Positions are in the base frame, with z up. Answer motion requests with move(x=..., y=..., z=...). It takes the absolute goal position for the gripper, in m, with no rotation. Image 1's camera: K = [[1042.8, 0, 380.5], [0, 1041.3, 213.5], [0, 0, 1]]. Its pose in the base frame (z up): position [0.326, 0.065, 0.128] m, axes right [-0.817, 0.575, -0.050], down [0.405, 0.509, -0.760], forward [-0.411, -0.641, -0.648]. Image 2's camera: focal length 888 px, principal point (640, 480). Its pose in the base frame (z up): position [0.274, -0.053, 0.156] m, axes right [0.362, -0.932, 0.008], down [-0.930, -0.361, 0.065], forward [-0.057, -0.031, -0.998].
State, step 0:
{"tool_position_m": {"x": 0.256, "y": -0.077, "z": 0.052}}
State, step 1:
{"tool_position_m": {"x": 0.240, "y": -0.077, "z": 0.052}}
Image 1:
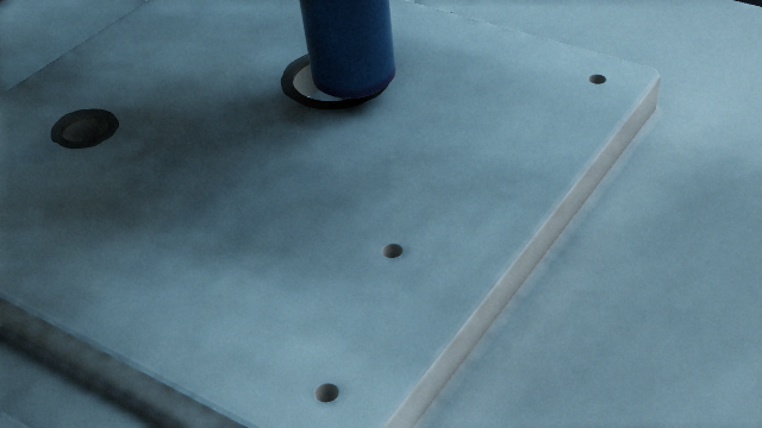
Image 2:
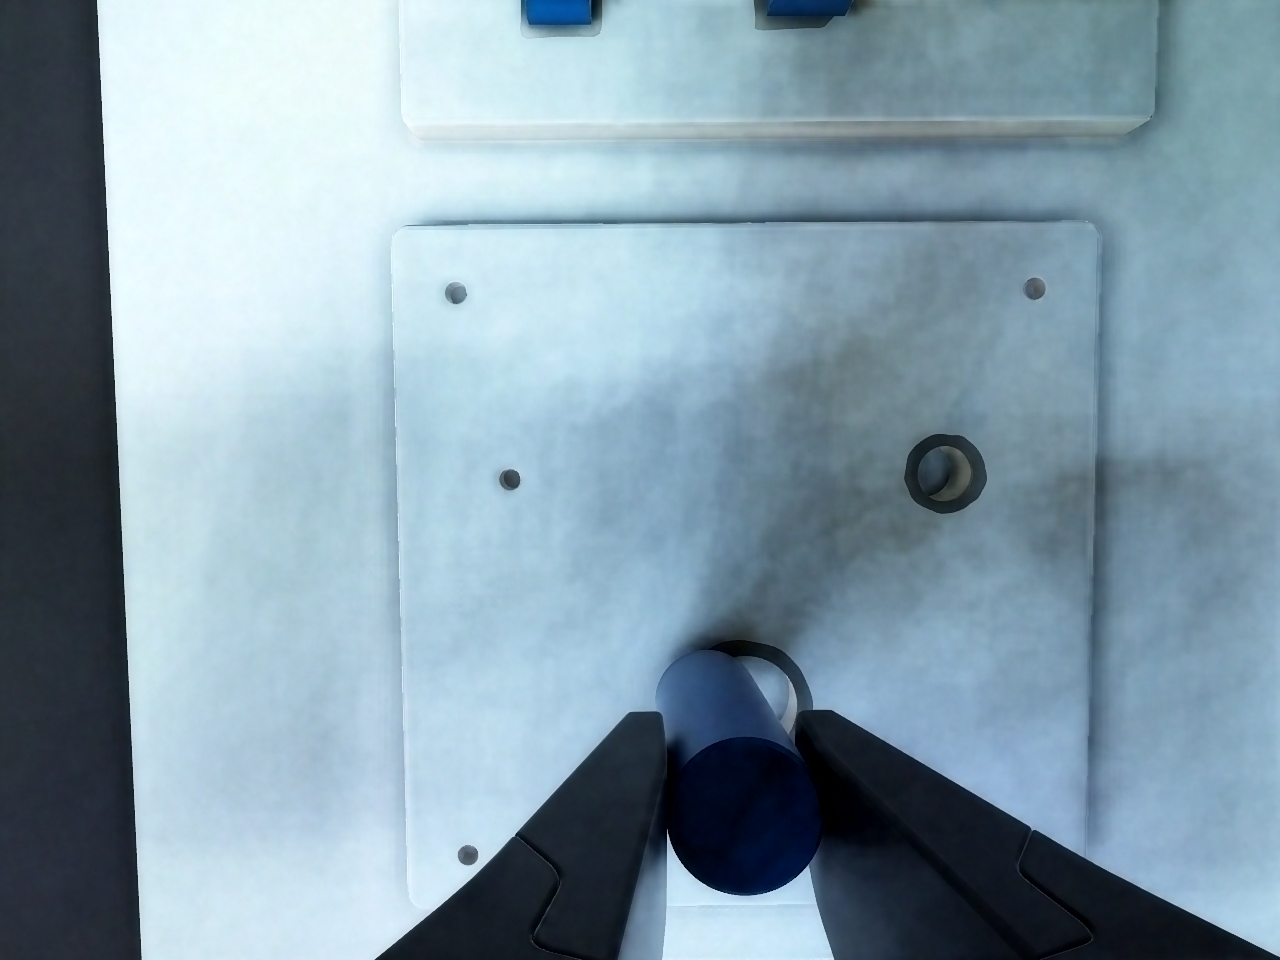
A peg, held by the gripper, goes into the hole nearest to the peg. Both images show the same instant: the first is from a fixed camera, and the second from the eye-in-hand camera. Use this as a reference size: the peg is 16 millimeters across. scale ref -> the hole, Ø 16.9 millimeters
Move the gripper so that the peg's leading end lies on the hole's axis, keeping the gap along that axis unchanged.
move(x=0.240, y=-0.084, z=0.052)
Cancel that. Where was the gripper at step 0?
{"x": 0.256, "y": -0.077, "z": 0.052}
